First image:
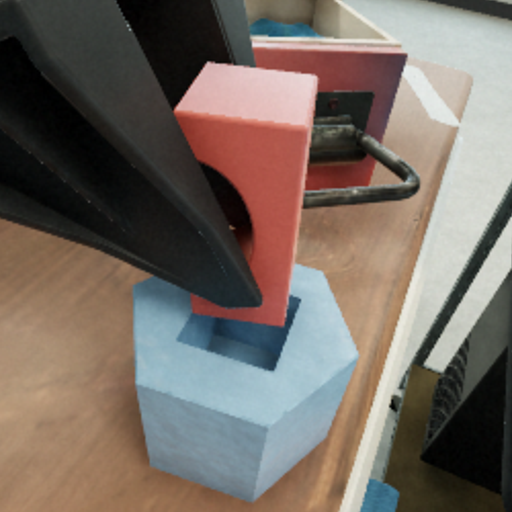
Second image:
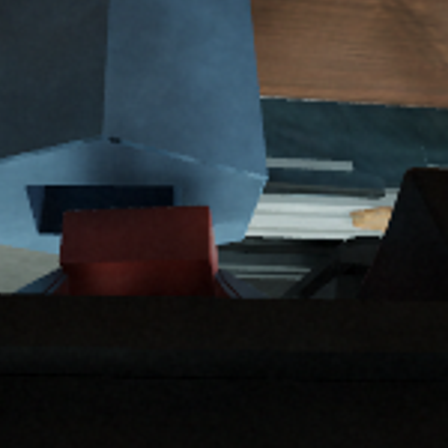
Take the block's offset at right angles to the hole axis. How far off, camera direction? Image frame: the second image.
2 mm too close to the camera.
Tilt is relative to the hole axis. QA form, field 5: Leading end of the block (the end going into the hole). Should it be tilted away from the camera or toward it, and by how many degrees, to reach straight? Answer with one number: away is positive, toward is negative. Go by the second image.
-3°
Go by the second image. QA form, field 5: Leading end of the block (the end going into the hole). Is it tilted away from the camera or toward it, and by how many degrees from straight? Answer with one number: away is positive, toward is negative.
3°
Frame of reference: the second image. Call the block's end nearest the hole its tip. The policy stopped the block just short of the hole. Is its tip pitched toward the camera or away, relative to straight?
Its tip is pitched away from the camera.
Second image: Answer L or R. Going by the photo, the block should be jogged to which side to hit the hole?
L
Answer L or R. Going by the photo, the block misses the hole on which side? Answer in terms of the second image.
R
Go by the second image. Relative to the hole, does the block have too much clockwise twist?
No.
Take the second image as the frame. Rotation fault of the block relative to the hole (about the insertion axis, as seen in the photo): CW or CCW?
CCW
